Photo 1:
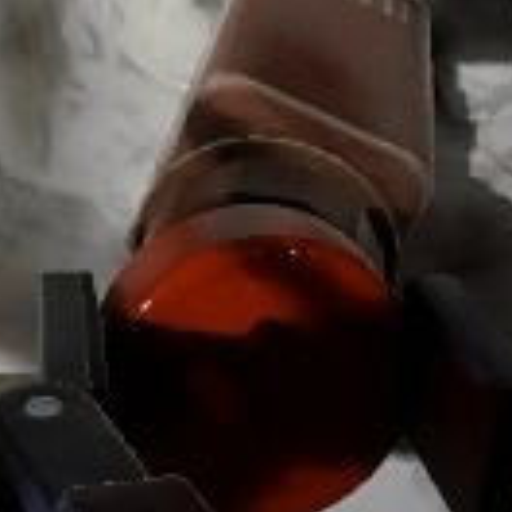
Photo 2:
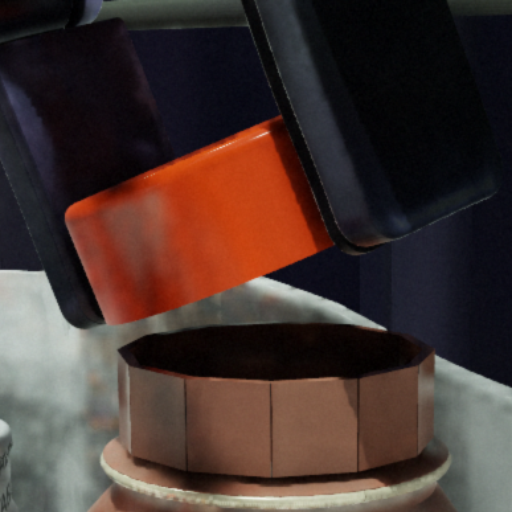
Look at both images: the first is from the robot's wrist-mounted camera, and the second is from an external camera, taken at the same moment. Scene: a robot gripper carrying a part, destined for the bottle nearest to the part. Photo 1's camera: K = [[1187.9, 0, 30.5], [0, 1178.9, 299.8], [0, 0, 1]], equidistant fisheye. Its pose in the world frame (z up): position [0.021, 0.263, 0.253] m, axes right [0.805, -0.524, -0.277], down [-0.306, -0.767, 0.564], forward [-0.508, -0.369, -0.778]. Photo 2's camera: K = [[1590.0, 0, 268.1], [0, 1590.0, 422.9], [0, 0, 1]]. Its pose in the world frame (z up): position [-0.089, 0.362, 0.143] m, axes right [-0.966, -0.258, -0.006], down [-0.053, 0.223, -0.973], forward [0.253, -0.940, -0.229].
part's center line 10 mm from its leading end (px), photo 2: (245,174)
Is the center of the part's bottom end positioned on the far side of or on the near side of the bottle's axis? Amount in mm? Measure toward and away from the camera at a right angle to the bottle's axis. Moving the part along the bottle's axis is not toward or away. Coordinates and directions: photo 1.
far side, 0.5 mm
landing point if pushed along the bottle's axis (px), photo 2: (278,347)
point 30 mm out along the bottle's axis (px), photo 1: (225,433)
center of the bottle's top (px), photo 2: (275,347)
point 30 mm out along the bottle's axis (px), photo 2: (274,92)
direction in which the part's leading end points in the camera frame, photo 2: [0.39, 0.90, 0.19]
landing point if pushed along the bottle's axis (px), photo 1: (255,306)
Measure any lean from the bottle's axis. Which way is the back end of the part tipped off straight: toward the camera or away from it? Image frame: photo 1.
The back end is tipped toward the camera.
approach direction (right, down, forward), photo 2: [0.01, 0.97, 0.23]
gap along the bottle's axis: 11.4 mm
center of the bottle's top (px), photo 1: (255,303)
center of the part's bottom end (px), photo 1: (245,351)
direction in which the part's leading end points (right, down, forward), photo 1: [0.00, -0.35, 0.94]
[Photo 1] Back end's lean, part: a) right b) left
a
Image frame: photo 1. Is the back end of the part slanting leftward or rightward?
It slants rightward.
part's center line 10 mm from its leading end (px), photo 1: (257,379)
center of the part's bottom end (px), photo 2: (278,252)
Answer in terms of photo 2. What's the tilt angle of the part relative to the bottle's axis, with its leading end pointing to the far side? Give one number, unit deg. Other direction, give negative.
-1
